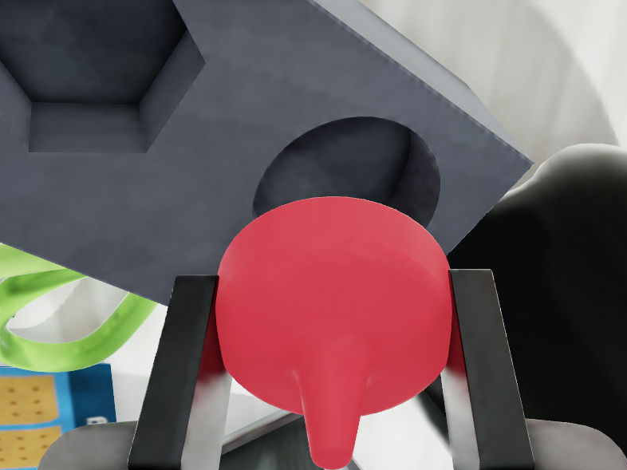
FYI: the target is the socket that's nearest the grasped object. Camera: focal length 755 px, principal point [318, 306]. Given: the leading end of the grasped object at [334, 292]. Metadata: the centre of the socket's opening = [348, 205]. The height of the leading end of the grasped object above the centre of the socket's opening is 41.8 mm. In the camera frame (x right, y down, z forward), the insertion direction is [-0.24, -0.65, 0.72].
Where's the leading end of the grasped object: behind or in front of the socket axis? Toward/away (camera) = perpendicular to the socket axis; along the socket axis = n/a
in front

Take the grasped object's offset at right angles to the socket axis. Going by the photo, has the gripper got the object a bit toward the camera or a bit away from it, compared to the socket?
A bit toward the camera, 16.9 mm.

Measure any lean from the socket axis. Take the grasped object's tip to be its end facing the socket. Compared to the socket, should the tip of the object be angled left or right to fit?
Left.

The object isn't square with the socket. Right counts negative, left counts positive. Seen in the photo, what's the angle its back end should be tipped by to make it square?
-14.6°
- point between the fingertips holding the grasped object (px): [333, 317]
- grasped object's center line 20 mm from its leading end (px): [332, 382]
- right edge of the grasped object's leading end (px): [448, 263]
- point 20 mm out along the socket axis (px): [374, 260]
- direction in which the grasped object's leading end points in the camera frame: [0.03, -0.68, 0.73]
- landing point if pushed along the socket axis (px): [283, 164]
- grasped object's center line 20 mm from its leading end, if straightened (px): [368, 378]
